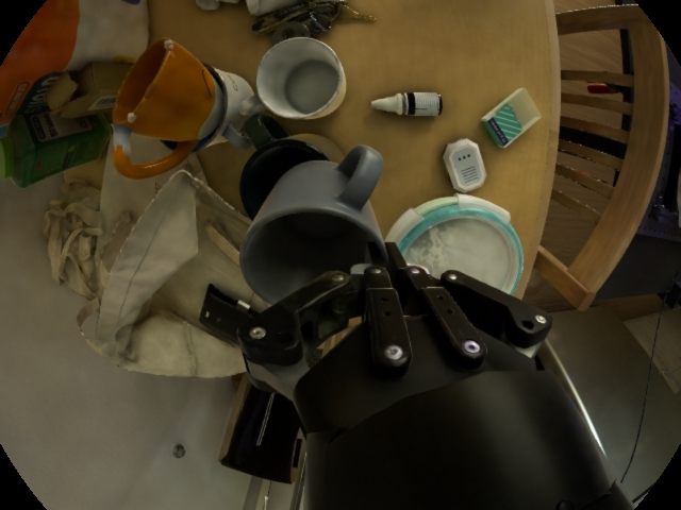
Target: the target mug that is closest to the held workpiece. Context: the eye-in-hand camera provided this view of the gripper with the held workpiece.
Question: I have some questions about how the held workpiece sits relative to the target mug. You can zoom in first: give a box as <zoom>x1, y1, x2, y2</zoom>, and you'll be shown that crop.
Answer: <zoom>210, 90, 470, 350</zoom>
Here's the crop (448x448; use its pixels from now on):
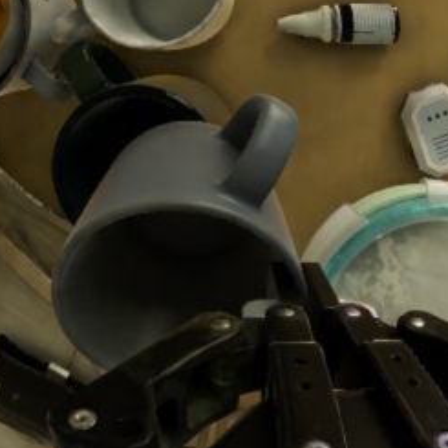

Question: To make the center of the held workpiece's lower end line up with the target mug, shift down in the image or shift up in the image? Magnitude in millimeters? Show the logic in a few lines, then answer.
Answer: Leading end at [189, 192], target mug at [132, 176]
Gap along the axis ≈ 13.6 mm
Pushed straight in, it lands at [193, 185]
Its miss has a component of 8.7 px down in the image
Scale that way ≈ 1.87 px/mm
Offset = 8.7 / 1.87 = 4.7 mm
Answer: 4.7 mm up

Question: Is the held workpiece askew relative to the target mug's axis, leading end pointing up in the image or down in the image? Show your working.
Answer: Leading end at [189, 192]
50 mm back along its center line: [183, 255]
If it were straight, that would be at [169, 230]
The difference has a component of 25.9 px down in the image
At about 2.37 px/mm, that's 25.9 / 2.37 = 10.9 mm
Its tail end leans asin(10.9 / 50) = 13° that way, so its leading end points up in the image
Answer: Up

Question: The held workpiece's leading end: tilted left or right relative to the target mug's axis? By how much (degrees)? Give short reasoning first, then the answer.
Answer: Leading end at [189, 192]
50 mm back along its center line: [183, 255]
If it were straight, that would be at [169, 230]
The difference has a component of 12.4 px right
At about 2.52 px/mm, that's 12.4 / 2.52 = 4.9 mm
Its tail end leans asin(4.9 / 50) = 6° that way, so its leading end points left
Answer: 6 degrees left
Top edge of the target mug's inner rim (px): [127, 93]
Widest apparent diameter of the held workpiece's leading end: 155 px
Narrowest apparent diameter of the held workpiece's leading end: 134 px
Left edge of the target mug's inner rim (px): [57, 177]
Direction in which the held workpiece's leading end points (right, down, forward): [-0.01, -0.65, 0.76]
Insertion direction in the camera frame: [0.09, -0.47, 0.88]
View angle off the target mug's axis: 22 degrees
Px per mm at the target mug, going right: 1.8
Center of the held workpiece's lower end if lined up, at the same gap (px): [124, 183]
